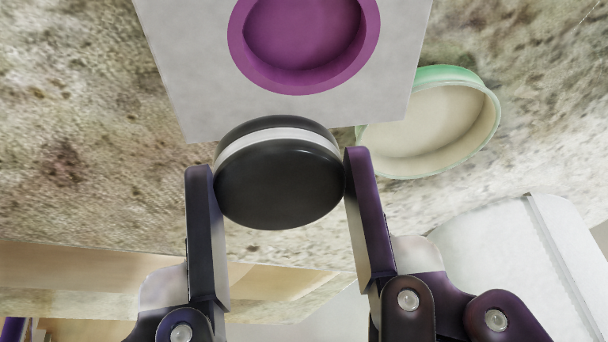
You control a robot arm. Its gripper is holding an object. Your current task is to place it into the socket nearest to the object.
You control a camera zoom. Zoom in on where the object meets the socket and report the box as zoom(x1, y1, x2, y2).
zoom(160, 0, 440, 280)
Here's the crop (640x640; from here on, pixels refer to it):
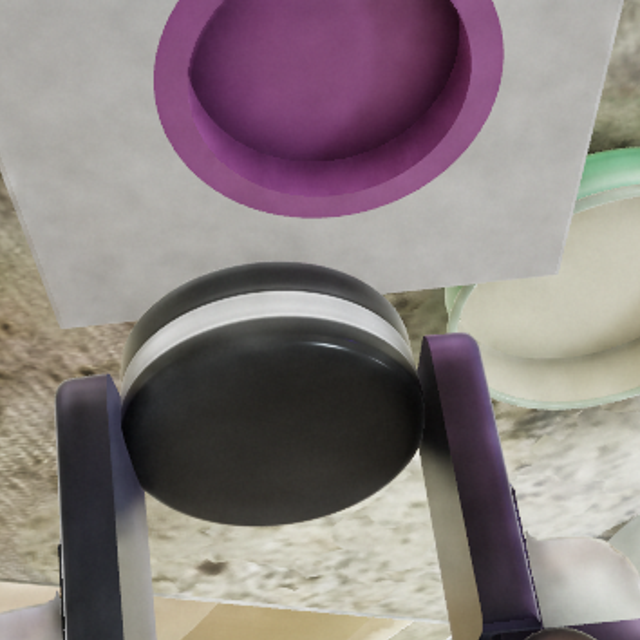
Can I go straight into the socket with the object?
No. Tilt the object's back end 3.5 degrees away from the viewer, pivoting on its leading end. Move the object 1.5 cm to the right and 1.8 cm toward the viewer. Then slide it straight in.
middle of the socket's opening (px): (330, 88)
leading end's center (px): (267, 366)
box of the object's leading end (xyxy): [121, 258, 407, 452]
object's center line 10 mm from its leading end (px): (273, 422)
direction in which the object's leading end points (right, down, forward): [-0.13, -0.76, 0.64]
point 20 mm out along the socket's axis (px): (349, 180)
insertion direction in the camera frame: [-0.12, -0.80, 0.59]
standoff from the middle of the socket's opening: 3.5 cm
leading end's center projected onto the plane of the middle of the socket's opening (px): (248, 196)
